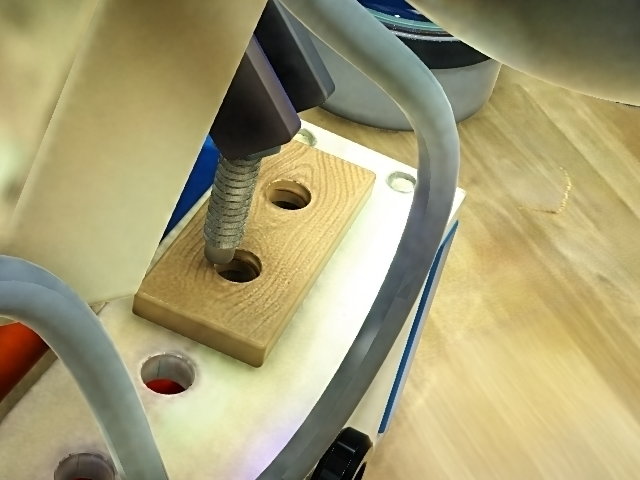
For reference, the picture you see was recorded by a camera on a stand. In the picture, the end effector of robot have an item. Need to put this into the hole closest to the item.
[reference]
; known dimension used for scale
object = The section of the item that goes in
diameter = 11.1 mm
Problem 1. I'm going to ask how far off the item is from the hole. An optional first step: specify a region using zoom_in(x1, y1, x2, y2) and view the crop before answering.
zoom_in(130, 140, 340, 350)
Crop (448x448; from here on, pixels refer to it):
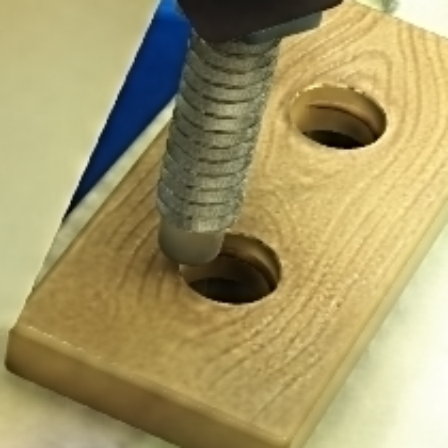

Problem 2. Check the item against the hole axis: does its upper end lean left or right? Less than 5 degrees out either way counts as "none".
none

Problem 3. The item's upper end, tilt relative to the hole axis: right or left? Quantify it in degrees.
Right, 2 degrees

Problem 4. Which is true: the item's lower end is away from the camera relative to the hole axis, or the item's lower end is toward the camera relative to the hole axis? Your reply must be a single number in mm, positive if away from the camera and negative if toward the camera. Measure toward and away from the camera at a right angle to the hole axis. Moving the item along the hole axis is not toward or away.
-0.8

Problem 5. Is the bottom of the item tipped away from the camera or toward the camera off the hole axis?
Toward

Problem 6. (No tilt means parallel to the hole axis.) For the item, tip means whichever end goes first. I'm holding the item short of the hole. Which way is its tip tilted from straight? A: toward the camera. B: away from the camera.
A

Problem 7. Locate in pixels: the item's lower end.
(187, 246)

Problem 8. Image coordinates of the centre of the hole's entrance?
(229, 266)

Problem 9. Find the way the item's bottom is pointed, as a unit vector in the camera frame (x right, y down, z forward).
[-0.22, 0.74, 0.63]

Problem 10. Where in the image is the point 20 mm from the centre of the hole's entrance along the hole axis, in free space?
(251, 155)

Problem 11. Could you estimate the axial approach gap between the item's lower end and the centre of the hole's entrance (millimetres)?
2.9 mm

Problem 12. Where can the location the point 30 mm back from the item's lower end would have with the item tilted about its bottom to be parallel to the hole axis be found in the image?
(217, 74)

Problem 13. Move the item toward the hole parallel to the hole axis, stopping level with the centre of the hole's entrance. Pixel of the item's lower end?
(185, 262)
